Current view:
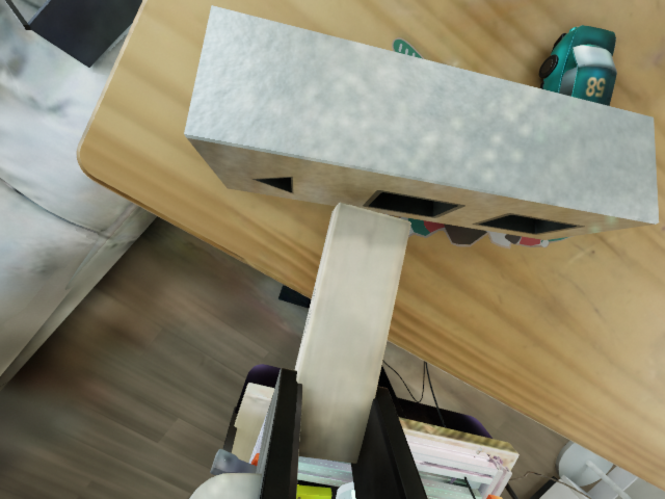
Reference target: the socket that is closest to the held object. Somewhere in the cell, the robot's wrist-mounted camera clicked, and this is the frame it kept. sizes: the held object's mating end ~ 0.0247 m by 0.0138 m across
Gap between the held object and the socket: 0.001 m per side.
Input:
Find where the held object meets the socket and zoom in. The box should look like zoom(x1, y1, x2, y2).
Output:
zoom(190, 89, 600, 499)
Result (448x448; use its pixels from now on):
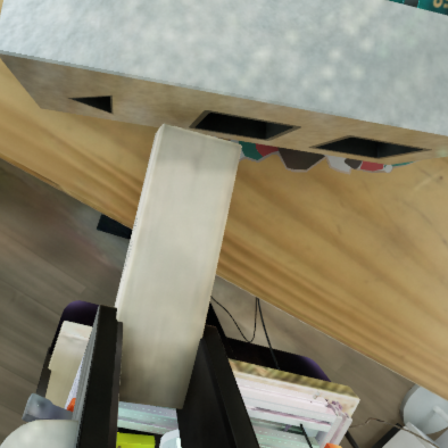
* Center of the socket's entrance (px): x=240, y=127
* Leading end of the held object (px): x=196, y=137
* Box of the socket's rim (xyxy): [194, 112, 294, 139]
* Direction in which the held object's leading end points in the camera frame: [0.23, -0.97, 0.08]
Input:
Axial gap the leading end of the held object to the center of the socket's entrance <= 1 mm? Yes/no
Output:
No
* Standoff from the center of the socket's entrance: 6.0 mm
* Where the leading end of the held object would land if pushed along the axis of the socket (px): x=198, y=119
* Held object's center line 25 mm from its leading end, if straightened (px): x=188, y=218
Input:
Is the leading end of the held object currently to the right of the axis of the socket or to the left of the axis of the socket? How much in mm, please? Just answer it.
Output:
13.4 mm left
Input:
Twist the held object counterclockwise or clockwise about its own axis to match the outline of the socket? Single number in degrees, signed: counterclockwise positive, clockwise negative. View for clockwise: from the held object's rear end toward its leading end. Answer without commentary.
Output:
1
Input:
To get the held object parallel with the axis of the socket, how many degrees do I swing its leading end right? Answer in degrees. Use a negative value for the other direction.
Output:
-7
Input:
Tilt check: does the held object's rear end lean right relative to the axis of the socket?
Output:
No
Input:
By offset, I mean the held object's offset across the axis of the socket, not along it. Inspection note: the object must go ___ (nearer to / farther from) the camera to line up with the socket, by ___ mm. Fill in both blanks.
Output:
Farther from, 5.5 mm
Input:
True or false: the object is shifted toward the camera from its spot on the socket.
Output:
True
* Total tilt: 7°
